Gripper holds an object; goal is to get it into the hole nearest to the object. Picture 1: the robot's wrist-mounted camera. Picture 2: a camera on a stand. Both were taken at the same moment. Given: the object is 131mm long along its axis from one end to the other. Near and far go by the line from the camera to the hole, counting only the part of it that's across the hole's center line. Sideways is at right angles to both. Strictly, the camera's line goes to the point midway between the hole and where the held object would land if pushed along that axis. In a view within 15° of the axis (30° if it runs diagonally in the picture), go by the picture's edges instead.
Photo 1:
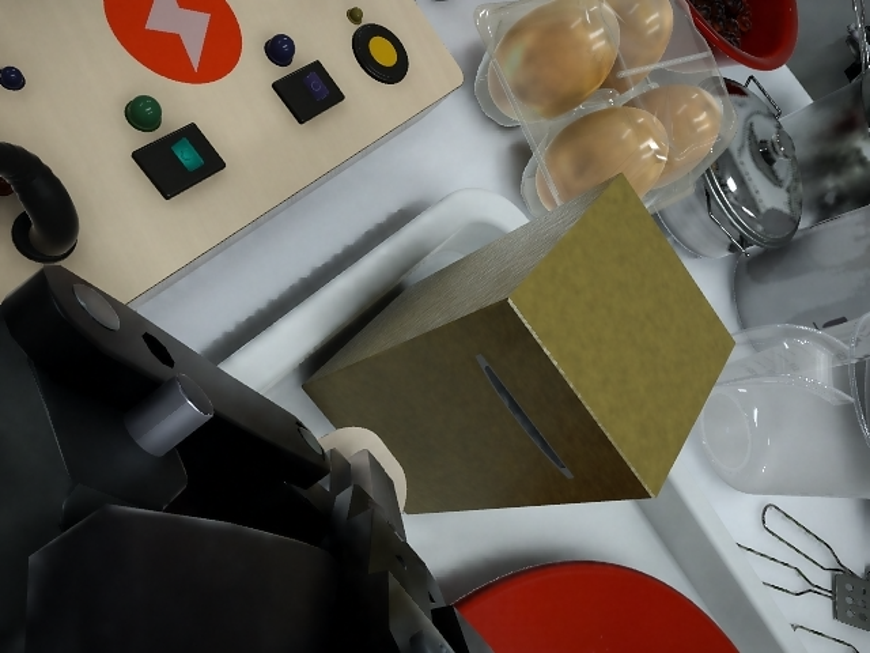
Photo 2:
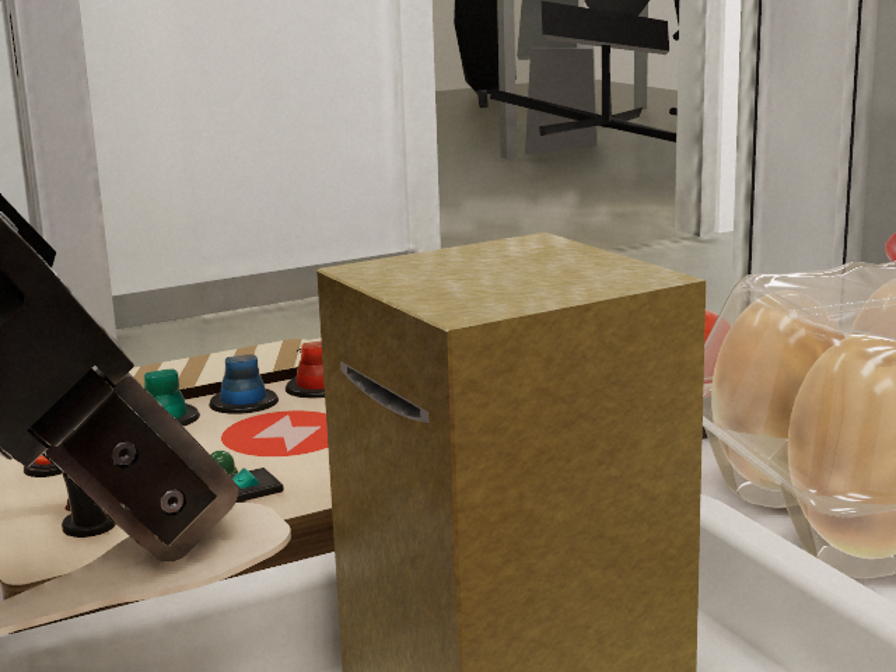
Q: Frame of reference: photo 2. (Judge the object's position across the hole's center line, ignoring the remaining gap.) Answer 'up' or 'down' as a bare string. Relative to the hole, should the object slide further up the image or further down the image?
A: up

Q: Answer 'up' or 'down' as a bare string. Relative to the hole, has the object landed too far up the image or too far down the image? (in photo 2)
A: down

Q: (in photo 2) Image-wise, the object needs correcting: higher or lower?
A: Higher

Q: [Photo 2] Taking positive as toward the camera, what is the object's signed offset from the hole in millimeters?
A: -20.8 mm

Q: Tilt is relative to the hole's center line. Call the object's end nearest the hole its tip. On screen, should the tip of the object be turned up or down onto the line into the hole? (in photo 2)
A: down

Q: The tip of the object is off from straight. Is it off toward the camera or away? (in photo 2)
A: toward
